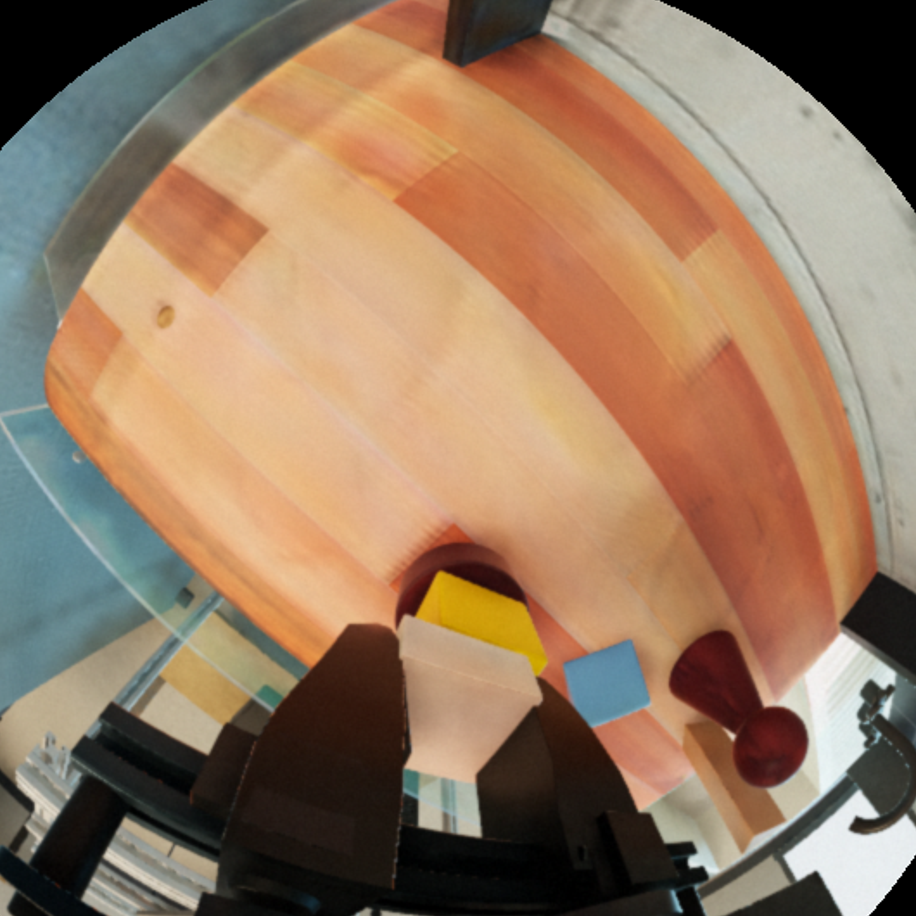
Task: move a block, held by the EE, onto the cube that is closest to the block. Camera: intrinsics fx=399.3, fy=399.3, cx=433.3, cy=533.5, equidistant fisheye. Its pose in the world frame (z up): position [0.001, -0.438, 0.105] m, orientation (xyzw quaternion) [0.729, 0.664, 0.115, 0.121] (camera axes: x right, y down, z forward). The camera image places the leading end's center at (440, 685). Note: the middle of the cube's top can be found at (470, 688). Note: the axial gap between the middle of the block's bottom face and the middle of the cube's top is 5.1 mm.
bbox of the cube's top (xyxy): [392, 622, 551, 738]
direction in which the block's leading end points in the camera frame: [-0.02, -0.31, 0.95]
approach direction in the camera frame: [-0.01, -0.33, 0.94]
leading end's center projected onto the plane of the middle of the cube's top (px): (440, 670)
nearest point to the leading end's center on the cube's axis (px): (472, 702)
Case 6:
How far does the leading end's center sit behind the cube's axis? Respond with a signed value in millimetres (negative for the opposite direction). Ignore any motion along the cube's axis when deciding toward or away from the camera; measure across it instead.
-6.1
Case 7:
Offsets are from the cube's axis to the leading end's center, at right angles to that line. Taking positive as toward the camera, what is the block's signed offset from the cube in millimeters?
+6.1 mm
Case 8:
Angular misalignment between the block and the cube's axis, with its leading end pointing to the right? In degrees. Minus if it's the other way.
-1
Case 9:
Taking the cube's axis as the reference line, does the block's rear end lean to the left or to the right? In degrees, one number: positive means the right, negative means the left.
+1
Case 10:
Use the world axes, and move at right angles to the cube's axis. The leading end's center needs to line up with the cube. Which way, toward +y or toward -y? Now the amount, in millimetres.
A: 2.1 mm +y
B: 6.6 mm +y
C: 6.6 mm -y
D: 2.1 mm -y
B
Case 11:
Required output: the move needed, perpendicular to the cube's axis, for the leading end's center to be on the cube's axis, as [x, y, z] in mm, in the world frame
[6.1, 6.6, 0.0]
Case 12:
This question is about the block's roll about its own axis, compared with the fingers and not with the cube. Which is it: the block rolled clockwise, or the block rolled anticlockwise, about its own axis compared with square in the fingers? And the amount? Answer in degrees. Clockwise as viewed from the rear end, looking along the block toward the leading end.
anticlockwise, 1 degree
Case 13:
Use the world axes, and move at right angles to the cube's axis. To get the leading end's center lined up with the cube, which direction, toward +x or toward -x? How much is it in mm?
+x, 6.1 mm
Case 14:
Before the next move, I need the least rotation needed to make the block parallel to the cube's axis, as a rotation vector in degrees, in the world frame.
[1, 1, 0]
